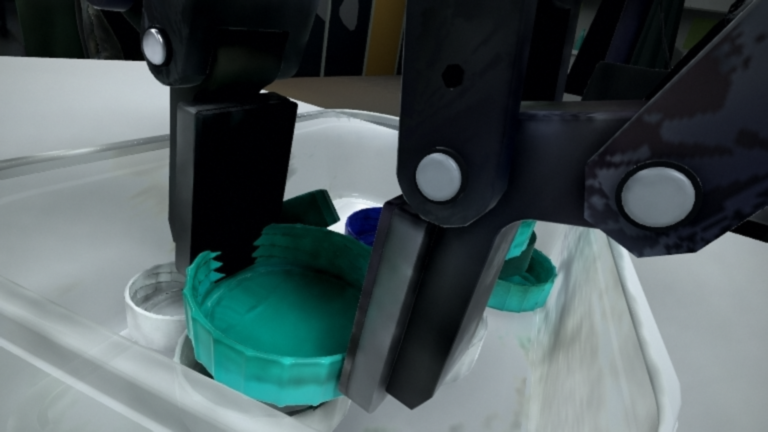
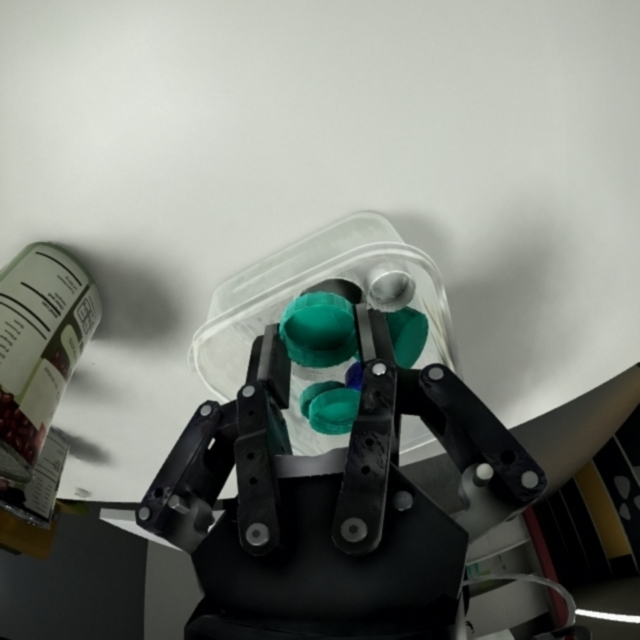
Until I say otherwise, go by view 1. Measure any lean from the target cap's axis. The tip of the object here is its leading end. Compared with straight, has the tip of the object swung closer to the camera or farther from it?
farther

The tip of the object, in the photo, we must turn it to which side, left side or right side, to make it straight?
right

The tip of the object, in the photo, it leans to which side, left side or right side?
left

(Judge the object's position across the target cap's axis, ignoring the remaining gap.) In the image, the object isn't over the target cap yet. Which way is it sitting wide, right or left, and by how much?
Right, 4.1 mm

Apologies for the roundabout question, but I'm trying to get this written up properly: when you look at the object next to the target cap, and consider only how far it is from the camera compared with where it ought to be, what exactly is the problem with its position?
It's too close to the camera
